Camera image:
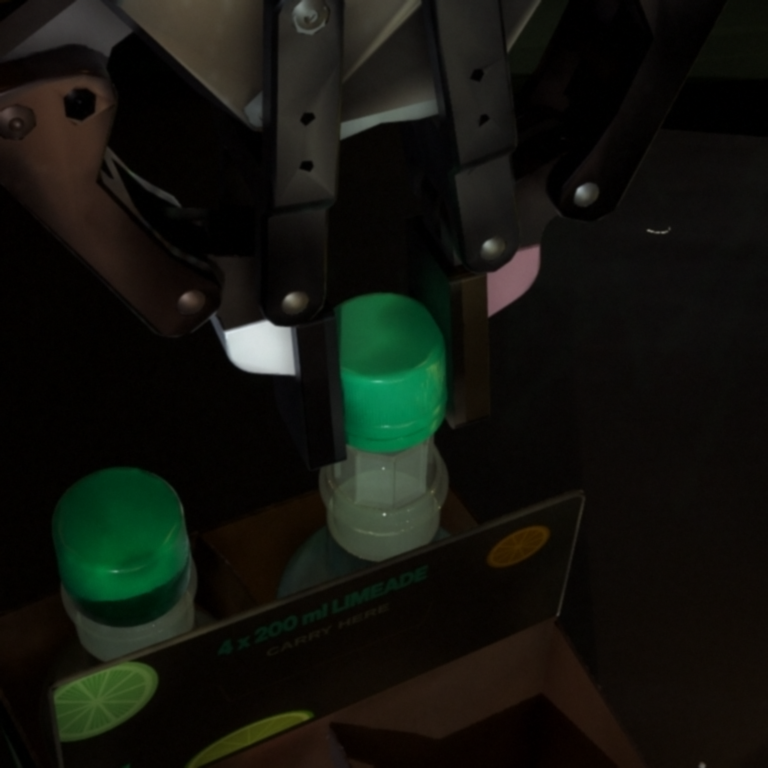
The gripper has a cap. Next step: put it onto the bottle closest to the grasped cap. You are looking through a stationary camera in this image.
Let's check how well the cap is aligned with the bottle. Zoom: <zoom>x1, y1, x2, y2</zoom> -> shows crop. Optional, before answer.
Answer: <zoom>230, 270, 470, 510</zoom>
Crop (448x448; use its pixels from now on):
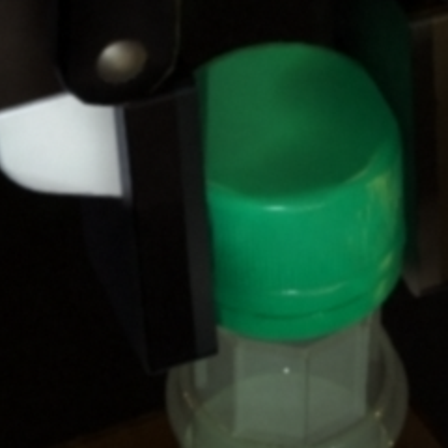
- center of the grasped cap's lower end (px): (287, 254)
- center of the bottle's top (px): (288, 283)
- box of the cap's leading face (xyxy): [171, 172, 404, 341]
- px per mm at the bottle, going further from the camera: 7.5
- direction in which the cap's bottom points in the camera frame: [0.04, 0.70, 0.71]
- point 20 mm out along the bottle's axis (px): (290, 163)
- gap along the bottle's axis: 0.40 cm
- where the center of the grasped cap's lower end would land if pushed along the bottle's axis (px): (287, 278)
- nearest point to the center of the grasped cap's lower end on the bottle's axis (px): (288, 260)
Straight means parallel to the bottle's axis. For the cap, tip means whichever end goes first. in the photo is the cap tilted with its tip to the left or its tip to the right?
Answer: right
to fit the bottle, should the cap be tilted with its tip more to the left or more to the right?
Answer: left
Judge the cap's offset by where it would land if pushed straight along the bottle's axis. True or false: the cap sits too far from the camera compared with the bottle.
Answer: True
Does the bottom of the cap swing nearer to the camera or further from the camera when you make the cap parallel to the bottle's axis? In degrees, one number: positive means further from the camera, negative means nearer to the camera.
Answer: +6
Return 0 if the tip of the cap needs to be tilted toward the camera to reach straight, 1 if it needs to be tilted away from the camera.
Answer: 1
